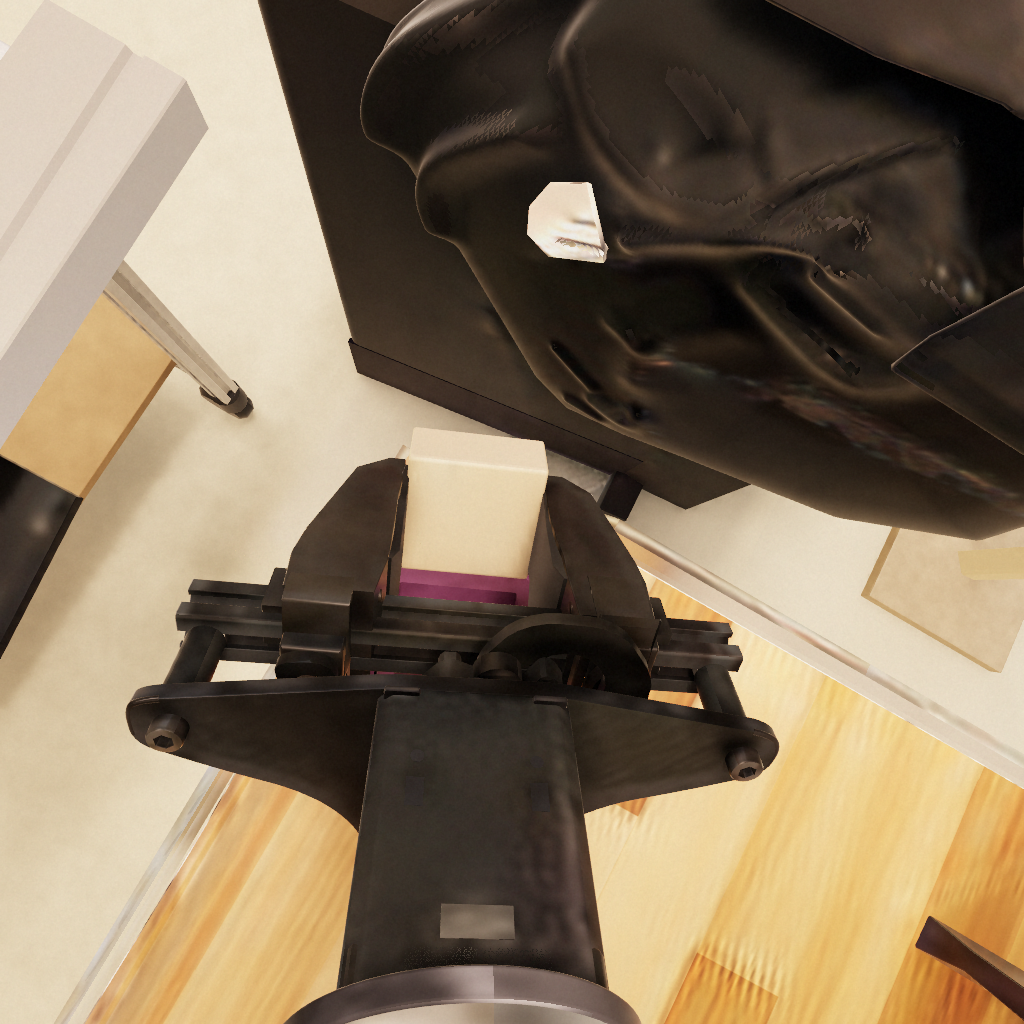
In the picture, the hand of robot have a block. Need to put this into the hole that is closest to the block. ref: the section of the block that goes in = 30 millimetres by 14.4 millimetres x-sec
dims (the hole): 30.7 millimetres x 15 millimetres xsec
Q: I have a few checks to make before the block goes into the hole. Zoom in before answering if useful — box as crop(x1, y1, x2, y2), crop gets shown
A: crop(280, 400, 570, 690)
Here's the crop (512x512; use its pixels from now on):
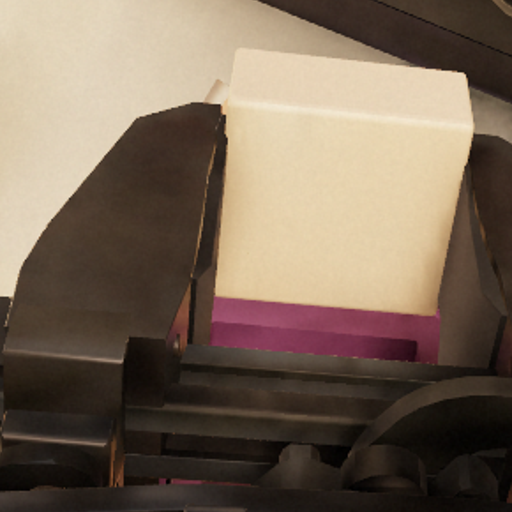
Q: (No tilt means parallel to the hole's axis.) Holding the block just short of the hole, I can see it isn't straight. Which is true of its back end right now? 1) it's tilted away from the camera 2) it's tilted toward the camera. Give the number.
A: 2
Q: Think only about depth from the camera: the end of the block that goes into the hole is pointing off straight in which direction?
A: Away from the camera
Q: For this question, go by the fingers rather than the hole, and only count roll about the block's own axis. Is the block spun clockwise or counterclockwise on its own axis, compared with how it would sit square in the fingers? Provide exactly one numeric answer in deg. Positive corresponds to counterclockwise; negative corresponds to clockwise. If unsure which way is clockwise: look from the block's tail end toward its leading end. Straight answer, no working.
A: 0
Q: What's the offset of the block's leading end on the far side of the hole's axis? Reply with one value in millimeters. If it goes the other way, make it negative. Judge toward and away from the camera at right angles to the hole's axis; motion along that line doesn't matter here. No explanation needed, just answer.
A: 0.3
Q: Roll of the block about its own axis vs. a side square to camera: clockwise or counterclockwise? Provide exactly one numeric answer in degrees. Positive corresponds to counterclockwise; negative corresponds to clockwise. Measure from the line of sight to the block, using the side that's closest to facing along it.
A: 4
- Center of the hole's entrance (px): (315, 360)
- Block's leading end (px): (325, 277)
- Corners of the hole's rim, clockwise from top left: (211, 321), (417, 340), (424, 402), (202, 382)
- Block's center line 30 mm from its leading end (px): (352, 88)
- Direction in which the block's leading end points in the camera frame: [-0.15, 0.82, 0.55]
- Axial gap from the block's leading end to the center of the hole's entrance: 13.9 mm
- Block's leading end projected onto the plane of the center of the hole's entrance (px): (314, 359)
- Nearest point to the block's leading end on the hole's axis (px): (326, 278)
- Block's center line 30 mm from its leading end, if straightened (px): (354, 77)
